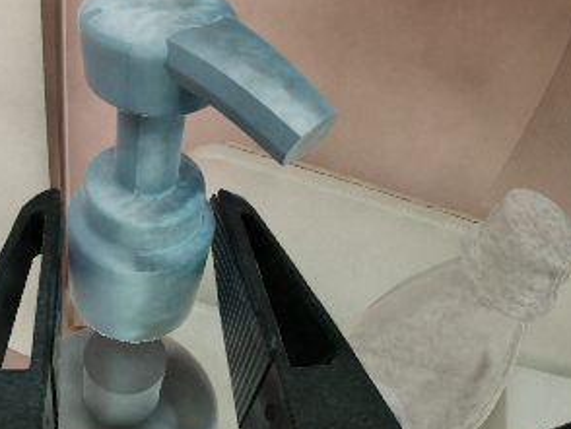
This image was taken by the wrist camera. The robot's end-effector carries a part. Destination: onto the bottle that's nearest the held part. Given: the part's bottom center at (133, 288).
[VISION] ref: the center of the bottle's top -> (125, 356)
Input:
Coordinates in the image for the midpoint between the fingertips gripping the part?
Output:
(140, 212)
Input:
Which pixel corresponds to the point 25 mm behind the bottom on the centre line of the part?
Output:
(141, 216)
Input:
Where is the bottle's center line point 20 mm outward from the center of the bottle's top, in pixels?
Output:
(129, 321)
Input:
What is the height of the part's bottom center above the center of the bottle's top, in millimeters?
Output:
32
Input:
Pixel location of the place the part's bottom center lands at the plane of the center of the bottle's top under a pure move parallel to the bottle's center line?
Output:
(125, 351)
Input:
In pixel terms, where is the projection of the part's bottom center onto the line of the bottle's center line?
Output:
(133, 294)
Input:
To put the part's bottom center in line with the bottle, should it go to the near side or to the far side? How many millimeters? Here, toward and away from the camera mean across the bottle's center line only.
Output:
2 mm to the near side
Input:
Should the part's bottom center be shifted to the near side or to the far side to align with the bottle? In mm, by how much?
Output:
2 mm to the near side
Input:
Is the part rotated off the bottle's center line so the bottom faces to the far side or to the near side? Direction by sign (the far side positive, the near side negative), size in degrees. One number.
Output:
0
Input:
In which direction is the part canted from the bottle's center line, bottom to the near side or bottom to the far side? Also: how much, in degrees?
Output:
0°
